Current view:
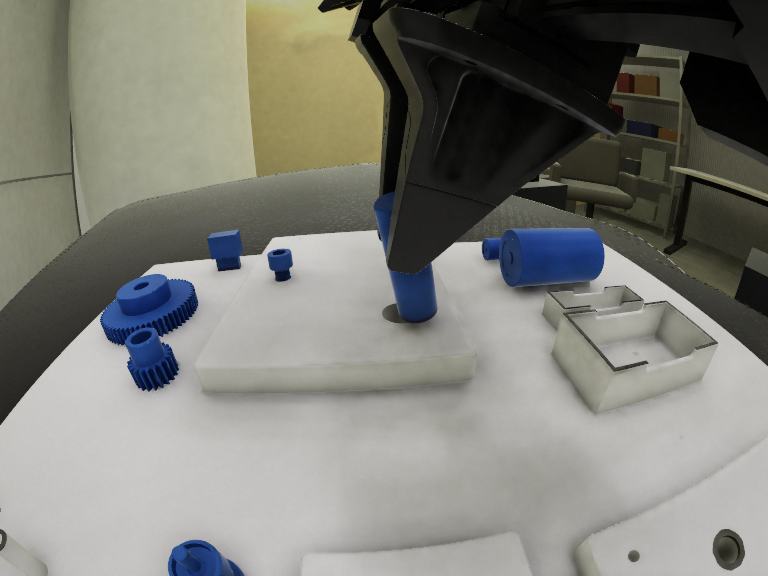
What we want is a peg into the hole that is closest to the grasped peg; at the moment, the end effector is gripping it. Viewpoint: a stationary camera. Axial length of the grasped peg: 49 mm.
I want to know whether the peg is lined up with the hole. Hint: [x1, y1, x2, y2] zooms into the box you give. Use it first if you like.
[370, 220, 510, 360]
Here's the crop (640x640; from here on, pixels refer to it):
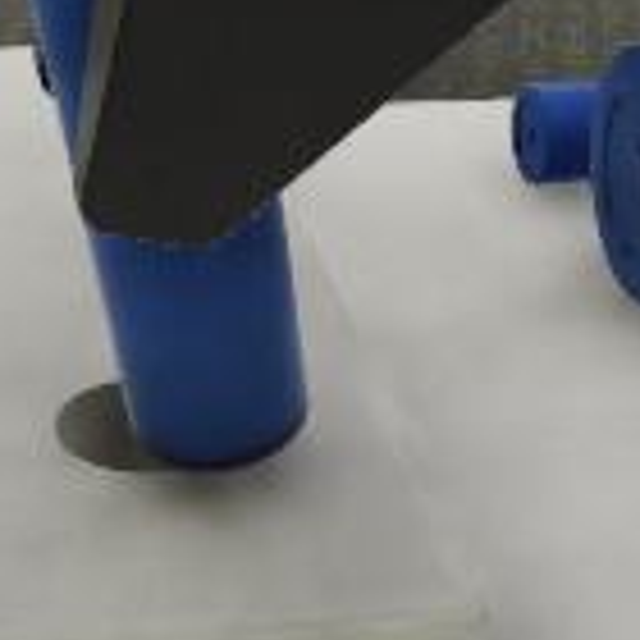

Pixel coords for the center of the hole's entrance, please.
(147, 422)

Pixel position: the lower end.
(220, 412)

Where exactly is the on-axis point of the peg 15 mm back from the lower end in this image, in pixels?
(195, 279)

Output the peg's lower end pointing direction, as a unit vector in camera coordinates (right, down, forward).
[0.20, 0.77, 0.61]

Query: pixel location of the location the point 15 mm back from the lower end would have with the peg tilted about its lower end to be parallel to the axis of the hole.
(222, 258)

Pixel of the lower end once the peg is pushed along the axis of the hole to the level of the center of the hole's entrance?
(219, 446)

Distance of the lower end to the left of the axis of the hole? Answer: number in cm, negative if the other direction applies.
-0.66

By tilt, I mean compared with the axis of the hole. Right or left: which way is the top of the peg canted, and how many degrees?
Left, 8.7 degrees

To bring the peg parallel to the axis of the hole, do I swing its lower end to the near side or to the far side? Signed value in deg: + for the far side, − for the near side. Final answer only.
-12.2

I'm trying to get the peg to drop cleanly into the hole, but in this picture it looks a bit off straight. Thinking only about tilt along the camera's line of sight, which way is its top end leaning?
Toward the camera

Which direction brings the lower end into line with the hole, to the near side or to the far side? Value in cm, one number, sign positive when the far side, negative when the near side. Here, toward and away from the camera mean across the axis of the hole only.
0.42

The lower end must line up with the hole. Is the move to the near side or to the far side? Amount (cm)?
far side, 0.42 cm
